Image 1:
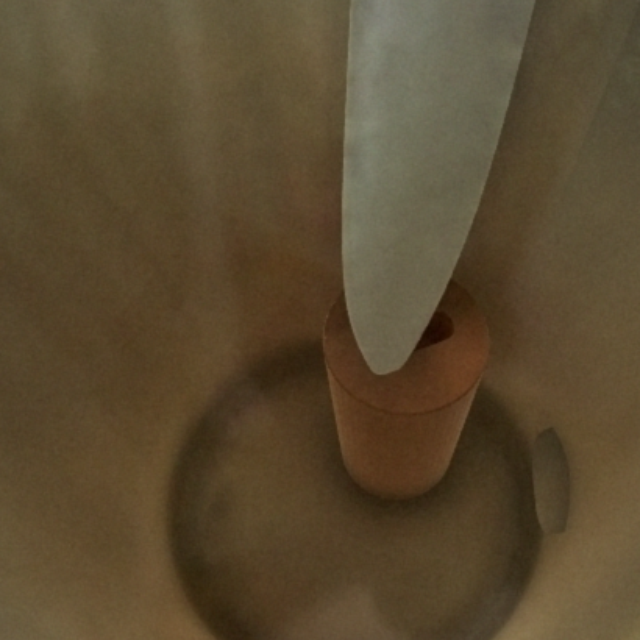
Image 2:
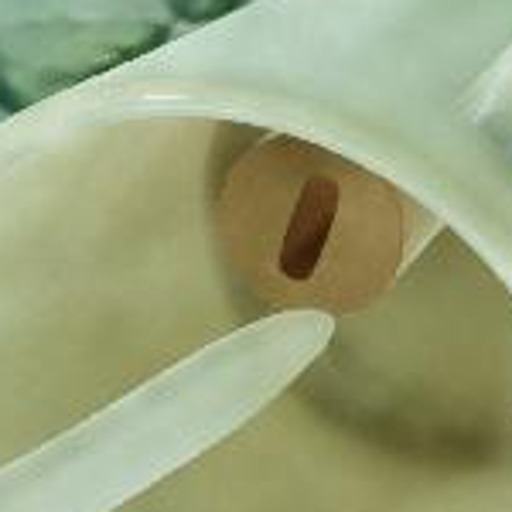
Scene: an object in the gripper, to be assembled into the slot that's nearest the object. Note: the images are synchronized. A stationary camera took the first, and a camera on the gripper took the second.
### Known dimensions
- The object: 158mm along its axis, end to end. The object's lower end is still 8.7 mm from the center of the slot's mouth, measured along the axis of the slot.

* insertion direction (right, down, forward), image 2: [0.35, -0.39, 0.85]
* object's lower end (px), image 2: [326, 326]
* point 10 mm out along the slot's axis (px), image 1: [410, 296]

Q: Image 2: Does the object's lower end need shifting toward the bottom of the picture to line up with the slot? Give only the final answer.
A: no
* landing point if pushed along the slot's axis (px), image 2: [350, 300]
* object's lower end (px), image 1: [384, 370]
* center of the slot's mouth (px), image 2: [308, 228]
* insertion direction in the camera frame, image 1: [-0.05, 0.30, 0.95]

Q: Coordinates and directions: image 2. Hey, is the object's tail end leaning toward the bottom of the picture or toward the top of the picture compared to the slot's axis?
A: up

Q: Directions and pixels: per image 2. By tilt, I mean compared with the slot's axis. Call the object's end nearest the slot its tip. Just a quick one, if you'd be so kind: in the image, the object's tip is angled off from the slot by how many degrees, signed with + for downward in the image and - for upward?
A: +8°
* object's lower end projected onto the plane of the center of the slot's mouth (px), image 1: [383, 398]
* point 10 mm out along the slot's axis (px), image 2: [278, 256]

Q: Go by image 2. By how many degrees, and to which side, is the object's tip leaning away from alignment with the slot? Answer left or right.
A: 3 degrees, right

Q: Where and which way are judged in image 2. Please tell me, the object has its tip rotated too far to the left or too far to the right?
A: Too far to the right.

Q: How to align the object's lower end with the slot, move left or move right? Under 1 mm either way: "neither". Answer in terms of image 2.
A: left

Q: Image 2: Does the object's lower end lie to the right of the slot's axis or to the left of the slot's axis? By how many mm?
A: 5.4 mm right
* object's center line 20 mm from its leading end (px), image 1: [403, 250]
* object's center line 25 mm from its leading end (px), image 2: [235, 379]
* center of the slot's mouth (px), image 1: [406, 336]

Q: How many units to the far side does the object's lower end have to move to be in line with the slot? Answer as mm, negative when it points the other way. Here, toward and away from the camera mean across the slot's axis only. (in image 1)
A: 9.6

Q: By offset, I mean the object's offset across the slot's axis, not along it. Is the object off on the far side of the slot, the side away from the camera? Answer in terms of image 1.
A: No

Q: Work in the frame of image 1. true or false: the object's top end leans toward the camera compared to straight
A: false

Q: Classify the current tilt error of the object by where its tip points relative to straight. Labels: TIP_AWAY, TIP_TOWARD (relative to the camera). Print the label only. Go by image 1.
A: TIP_TOWARD
